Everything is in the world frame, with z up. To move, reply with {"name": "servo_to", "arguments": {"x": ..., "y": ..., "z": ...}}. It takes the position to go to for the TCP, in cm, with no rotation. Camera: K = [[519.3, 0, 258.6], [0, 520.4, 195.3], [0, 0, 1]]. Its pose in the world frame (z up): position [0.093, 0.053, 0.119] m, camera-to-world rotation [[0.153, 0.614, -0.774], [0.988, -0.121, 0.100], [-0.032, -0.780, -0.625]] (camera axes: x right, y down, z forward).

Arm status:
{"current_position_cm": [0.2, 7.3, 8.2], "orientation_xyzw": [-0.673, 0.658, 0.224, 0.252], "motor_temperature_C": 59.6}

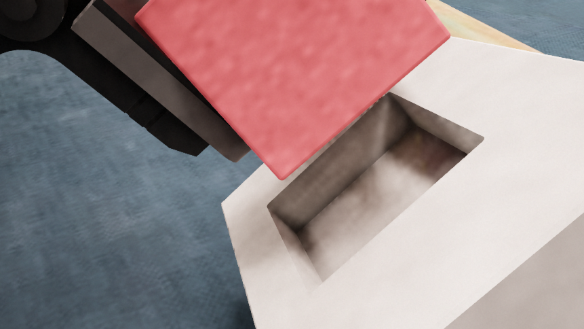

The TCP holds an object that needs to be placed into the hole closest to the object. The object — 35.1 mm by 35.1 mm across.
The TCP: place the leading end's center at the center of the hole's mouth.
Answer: {"name": "servo_to", "arguments": {"x": 1.1, "y": 7.3, "z": 7.0}}
